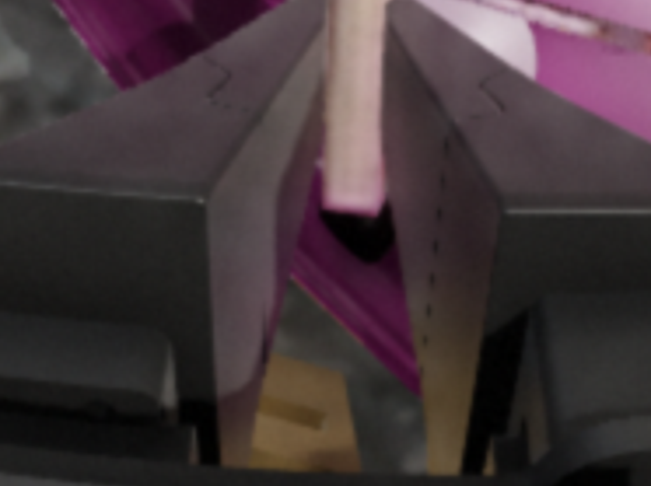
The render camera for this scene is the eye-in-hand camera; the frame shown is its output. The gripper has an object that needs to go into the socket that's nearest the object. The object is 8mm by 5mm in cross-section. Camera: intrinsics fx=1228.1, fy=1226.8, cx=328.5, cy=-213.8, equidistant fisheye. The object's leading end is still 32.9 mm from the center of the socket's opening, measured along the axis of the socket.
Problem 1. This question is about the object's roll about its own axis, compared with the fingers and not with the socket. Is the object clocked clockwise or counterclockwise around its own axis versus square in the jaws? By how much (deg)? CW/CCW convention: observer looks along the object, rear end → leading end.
Can't tell exactly from this view: probably between 28.0 degrees clockwise and 1.0 degrees counterclockwise. A closer look or another angle would help.

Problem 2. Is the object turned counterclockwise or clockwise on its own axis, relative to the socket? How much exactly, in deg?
Hard to tell from this view: probably between 34.0 degrees clockwise and 5.0 degrees clockwise. I'd look again from closer, or from another side.

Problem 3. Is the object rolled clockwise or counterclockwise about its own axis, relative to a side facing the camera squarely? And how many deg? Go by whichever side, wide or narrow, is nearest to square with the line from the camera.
Unclear from this view: somewhere between 36.0 degrees clockwise and 7.0 degrees clockwise. I'd look again from closer, or from another side.

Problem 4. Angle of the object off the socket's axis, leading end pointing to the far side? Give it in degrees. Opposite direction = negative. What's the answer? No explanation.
24.2

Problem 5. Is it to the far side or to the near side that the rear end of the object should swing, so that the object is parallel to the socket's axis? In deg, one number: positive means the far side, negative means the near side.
24.2

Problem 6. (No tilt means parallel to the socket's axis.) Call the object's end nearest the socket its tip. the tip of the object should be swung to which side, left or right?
left

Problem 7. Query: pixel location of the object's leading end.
(352, 204)

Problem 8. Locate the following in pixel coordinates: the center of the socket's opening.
(285, 410)

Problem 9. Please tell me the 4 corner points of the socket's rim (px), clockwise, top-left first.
(244, 388), (325, 412), (328, 433), (242, 408)

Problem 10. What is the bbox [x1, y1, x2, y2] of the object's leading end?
[320, 192, 384, 218]

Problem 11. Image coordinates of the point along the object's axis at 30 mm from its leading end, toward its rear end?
(362, 9)

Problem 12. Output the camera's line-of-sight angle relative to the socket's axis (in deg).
72.7 degrees

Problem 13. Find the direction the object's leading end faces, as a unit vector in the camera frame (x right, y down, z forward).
[-0.03, 0.98, 0.19]

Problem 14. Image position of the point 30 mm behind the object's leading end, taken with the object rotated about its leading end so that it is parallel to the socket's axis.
(417, 4)

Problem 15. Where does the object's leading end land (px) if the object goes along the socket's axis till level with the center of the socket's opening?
(282, 413)
